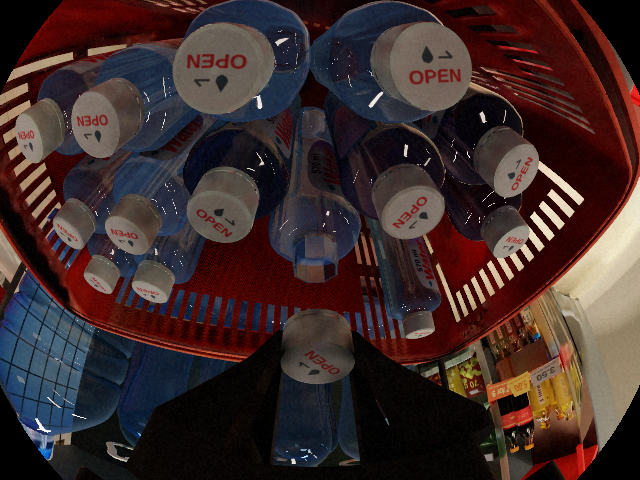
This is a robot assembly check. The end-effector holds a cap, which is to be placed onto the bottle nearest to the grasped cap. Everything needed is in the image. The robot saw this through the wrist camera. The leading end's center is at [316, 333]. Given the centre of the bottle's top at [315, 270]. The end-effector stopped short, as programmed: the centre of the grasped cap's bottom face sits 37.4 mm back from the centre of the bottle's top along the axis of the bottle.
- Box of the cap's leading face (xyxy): [282, 307, 350, 354]
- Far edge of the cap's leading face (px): [317, 354]
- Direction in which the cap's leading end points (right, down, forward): [-0.03, -0.41, 0.91]
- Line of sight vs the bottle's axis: 53.7 degrees
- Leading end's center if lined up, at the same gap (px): [318, 333]
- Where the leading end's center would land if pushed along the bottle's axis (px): [314, 270]
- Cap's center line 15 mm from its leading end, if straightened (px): [318, 363]
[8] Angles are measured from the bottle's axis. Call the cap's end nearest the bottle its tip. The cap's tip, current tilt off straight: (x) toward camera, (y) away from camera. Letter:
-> y
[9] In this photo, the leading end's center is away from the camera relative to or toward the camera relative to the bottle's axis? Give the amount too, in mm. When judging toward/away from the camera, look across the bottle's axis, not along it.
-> Toward, 0.3 mm
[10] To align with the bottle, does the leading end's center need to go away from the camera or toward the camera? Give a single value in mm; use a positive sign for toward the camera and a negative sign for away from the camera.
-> -0.3
